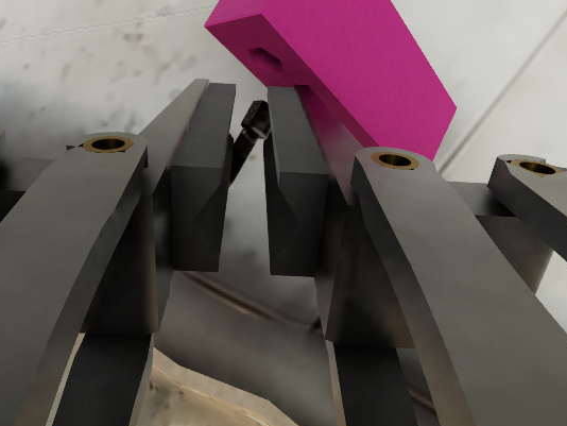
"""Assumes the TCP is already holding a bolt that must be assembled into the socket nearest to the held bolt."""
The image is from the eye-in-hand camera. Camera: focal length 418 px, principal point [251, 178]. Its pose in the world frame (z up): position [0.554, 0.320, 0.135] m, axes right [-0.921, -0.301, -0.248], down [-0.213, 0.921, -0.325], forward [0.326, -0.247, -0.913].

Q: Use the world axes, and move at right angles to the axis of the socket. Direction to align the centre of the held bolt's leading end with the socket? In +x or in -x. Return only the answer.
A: +x

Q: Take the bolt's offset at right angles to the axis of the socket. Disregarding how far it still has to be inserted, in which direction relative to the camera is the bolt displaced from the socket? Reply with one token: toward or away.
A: away

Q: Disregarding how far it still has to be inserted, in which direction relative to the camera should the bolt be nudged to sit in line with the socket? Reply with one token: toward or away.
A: toward

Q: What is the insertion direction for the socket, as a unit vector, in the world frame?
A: [-0.19, -0.98, 0.00]

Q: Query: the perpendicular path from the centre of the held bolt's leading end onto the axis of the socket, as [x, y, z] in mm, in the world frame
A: [5.5, -1.1, 4.4]

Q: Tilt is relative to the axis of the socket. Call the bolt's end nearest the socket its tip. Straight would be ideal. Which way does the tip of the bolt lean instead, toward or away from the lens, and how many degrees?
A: Away from the lens, 3°

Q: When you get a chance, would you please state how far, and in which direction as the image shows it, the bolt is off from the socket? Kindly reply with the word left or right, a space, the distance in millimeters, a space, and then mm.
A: right 7.0 mm

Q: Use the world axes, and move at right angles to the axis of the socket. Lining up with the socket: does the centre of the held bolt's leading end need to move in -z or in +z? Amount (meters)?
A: 0.0044 m +z

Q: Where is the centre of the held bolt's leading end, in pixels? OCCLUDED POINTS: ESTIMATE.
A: [266, 107]

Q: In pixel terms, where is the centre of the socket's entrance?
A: [266, 60]

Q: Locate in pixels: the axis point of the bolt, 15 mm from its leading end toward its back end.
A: [243, 150]

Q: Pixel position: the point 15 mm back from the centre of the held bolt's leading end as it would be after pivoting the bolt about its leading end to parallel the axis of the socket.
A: [242, 150]

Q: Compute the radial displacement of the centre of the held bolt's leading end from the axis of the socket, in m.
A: 0.0072
